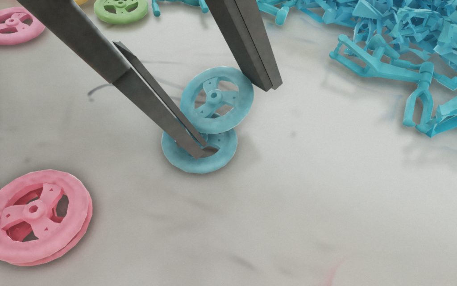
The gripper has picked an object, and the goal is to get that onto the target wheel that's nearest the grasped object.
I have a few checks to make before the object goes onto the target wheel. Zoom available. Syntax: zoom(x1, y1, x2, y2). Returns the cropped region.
zoom(130, 60, 310, 240)
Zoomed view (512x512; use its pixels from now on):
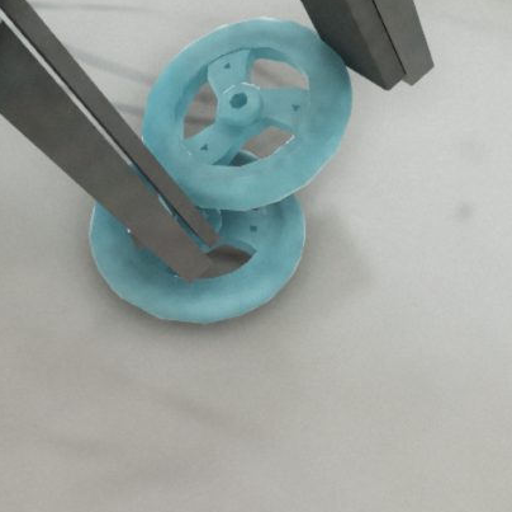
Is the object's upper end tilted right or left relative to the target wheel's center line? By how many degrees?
left, 20 deg
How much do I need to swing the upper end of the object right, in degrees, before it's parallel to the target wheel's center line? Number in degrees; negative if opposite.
20
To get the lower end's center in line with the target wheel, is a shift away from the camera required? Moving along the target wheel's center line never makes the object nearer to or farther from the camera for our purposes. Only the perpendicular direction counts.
no
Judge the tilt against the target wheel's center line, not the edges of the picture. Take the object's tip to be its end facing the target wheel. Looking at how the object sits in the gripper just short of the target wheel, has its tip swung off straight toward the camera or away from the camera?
Its tip has swung 9° away from the camera.
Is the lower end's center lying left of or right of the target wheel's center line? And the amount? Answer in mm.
right, 7.3 mm
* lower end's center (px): (250, 120)
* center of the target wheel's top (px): (197, 216)
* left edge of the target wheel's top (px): (89, 215)
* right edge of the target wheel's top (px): (304, 218)
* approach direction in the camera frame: [-0.06, 0.59, 0.81]
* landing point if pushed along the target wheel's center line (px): (248, 155)
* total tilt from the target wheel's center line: 22 deg
